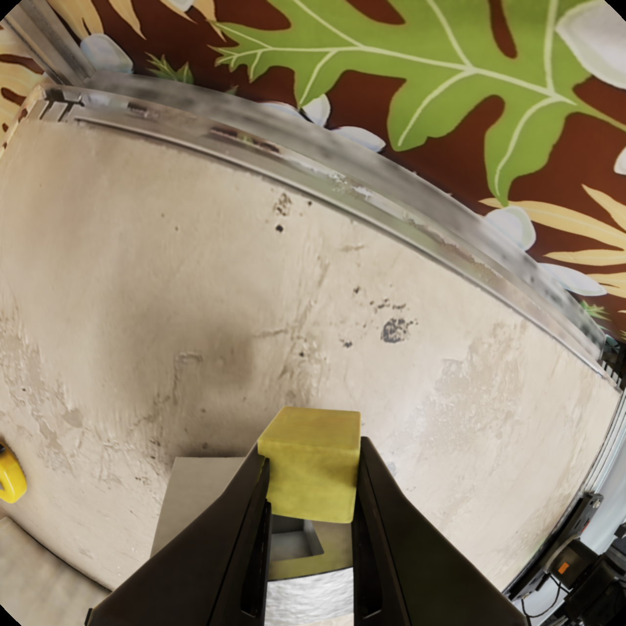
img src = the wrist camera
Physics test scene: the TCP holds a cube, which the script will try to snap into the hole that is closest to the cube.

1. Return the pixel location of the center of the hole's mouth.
[274, 532]
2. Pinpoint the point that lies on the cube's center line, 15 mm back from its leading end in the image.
[314, 461]
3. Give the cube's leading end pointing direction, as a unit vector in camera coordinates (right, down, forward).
[-0.02, 1.00, 0.06]
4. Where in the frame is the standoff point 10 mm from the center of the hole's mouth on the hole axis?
[273, 515]
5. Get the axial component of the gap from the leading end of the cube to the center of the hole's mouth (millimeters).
20.5
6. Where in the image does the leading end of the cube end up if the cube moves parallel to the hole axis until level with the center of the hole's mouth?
[311, 531]
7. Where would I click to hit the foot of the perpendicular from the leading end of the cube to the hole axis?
[273, 495]
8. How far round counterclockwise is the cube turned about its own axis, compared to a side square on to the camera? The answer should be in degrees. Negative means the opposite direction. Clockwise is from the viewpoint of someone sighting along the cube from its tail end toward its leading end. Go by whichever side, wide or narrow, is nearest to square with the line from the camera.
-8.9
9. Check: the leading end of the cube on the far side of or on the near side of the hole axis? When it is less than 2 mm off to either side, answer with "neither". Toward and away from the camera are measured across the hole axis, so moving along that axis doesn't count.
neither
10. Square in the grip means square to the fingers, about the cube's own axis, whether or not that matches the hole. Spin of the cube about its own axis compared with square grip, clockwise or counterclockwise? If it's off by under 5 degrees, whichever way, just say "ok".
Clockwise
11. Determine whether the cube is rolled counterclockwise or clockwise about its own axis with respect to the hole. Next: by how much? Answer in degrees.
25.1 degrees clockwise
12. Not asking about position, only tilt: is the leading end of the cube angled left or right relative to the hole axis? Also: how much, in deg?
0.9 degrees right
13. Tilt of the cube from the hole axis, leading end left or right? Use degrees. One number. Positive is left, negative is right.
-0.9
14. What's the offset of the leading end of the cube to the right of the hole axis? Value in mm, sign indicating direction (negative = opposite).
14.6
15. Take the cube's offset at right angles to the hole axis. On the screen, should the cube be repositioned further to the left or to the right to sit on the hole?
It should be repositioned further to the left.
